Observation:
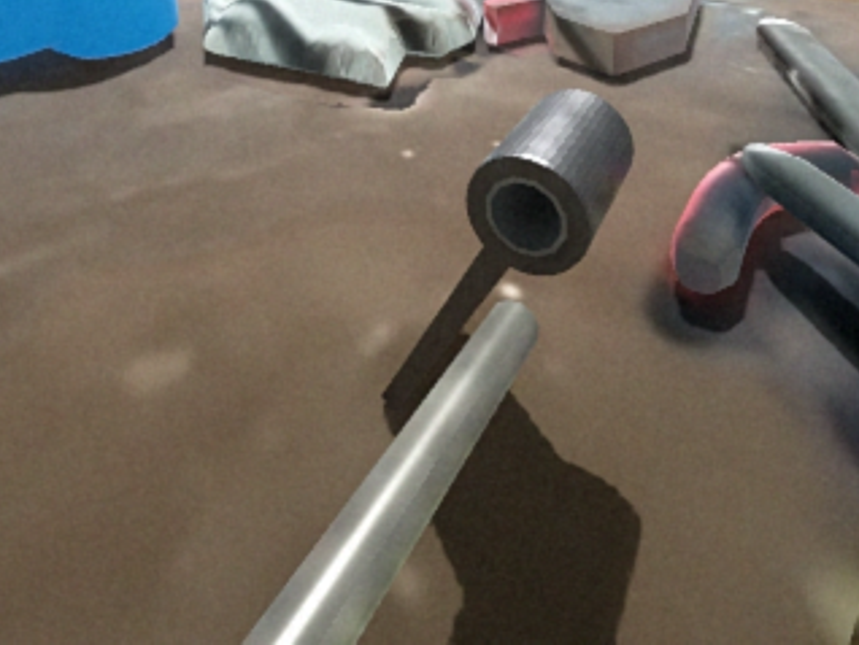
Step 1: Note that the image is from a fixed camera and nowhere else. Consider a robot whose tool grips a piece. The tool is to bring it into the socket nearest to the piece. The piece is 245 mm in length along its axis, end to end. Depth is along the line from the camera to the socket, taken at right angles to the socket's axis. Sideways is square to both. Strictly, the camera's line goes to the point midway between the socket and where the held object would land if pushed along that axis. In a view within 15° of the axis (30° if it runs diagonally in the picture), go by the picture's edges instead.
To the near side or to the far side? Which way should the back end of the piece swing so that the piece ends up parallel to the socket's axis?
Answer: Far side
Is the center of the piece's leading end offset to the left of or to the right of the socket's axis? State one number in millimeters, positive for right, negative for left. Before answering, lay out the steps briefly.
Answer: Leading end at (514, 325), socket at (525, 217)
Gap along the axis ≈ 13.9 mm
Pushed straight in, it lands at (562, 242)
Its miss has a component of 44.7 px right
Scale that way ≈ 8.92 px/mm
Offset = 44.7 / 8.92 = 5.0 mm
Final answer: 5.0
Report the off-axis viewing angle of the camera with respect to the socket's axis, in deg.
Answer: 40
